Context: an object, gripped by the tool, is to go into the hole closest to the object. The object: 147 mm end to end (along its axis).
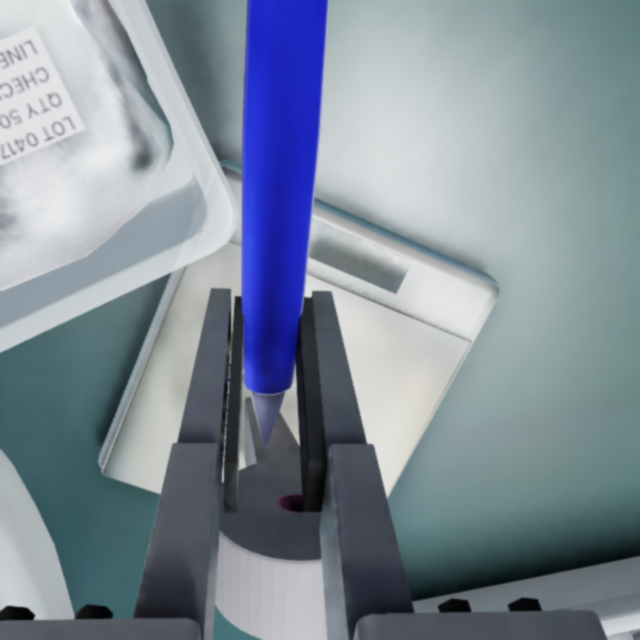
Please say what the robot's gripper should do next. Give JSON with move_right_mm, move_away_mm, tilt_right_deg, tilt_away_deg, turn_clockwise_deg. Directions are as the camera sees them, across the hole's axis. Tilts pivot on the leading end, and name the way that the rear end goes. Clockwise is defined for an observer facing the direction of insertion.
{"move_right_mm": 9.1, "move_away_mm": 7.4, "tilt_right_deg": -2, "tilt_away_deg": 27, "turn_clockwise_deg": 0}

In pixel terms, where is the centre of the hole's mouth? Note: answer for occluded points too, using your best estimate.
[298, 503]

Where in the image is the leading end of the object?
[265, 448]

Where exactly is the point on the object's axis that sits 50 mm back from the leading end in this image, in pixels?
[272, 307]

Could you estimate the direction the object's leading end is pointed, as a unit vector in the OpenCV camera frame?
[-0.09, 0.68, 0.72]

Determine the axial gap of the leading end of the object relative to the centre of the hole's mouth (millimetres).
21 mm

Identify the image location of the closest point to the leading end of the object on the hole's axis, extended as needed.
[301, 434]

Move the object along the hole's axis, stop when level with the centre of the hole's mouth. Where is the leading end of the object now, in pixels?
[263, 519]
